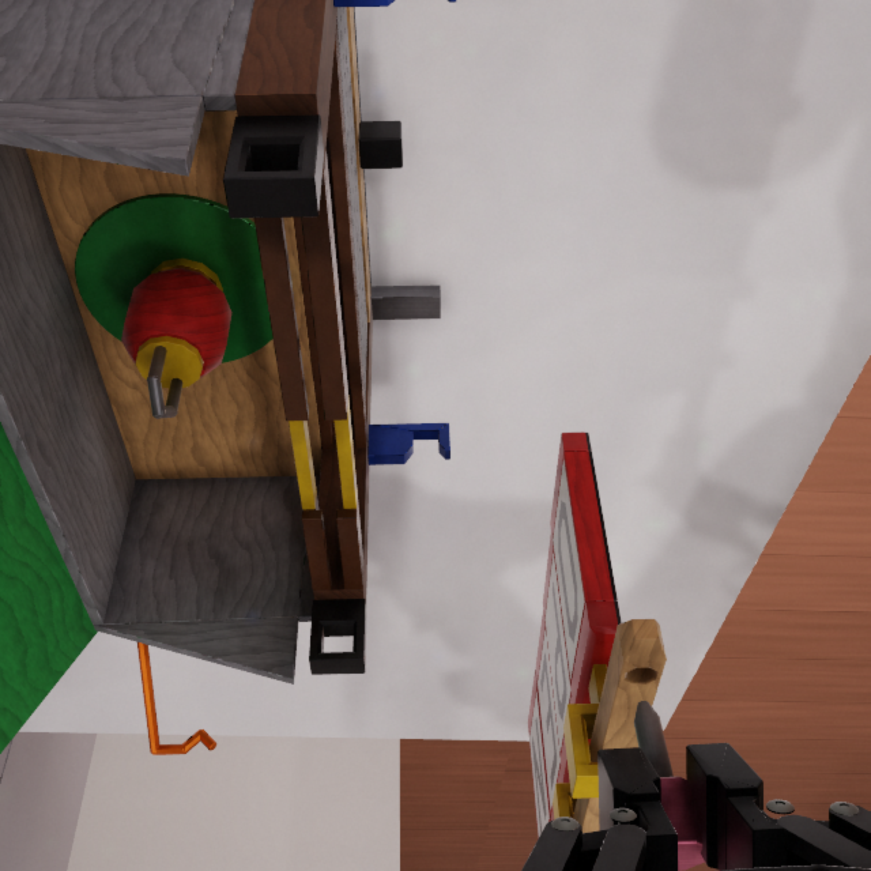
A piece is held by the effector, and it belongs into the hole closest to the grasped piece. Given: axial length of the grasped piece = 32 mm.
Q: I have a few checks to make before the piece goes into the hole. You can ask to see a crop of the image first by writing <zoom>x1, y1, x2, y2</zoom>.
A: <zoom>500, 590, 770, 860</zoom>
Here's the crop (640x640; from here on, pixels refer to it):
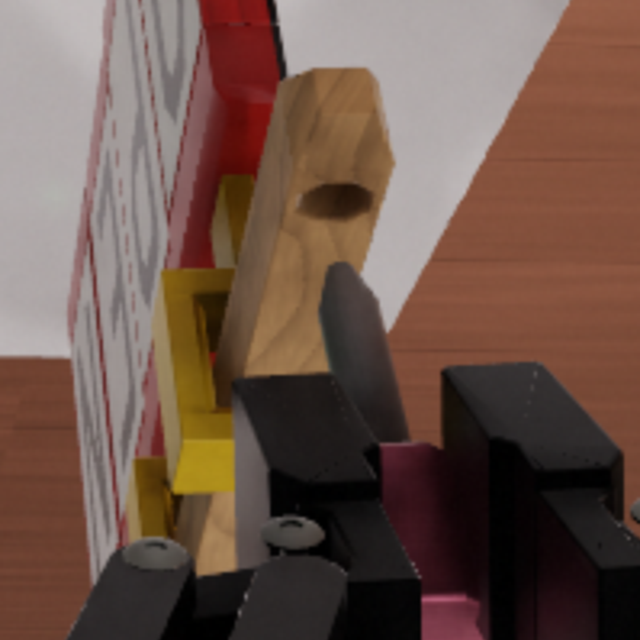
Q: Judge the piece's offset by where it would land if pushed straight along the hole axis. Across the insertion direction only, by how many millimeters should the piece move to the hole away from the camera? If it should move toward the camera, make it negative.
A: +1.1 mm
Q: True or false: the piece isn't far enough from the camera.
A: True
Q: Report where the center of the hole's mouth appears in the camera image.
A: (334, 202)
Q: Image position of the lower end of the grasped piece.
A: (338, 265)
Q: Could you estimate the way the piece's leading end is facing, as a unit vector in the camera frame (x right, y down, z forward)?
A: [-0.06, -0.71, 0.70]
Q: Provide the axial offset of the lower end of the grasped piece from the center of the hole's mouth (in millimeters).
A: 6.6
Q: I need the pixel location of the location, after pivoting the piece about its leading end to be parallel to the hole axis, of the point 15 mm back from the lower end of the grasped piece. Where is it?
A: (368, 431)
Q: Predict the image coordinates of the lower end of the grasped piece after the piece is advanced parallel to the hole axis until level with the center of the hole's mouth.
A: (326, 197)
